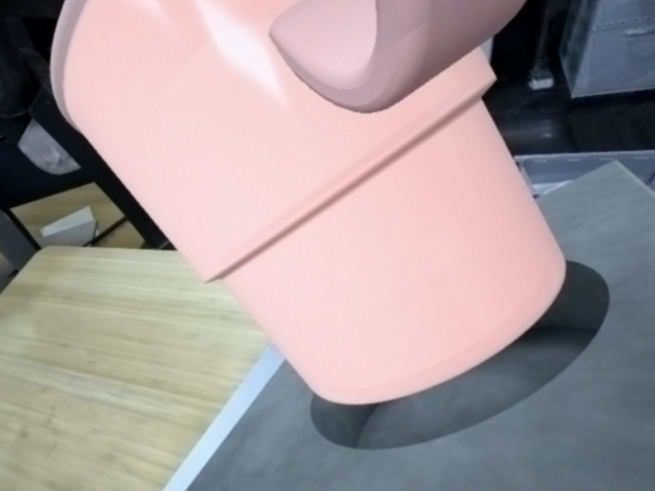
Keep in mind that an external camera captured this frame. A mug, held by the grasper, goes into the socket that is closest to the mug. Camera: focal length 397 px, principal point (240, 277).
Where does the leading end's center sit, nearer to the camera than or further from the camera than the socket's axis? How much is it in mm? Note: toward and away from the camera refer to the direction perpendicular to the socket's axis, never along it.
Further, 3 mm

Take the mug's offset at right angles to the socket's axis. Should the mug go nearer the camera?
Yes

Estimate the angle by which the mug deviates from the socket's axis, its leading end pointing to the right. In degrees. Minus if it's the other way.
-1

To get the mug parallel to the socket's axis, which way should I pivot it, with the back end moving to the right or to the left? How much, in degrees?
Left, 1 degree

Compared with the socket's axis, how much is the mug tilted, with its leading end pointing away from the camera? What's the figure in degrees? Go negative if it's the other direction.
0

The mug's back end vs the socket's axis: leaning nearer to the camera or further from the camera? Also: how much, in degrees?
0 degrees
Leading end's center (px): (421, 323)
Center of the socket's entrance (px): (430, 342)
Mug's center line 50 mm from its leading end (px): (265, 96)
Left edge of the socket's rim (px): (310, 407)
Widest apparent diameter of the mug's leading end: 282 px
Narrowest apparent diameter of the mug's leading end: 107 px
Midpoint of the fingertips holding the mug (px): (314, 151)
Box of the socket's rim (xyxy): [310, 259, 608, 449]
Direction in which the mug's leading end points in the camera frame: [0.58, 0.82, 0.05]
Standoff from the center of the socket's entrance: 3 mm
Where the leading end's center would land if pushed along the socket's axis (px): (429, 335)
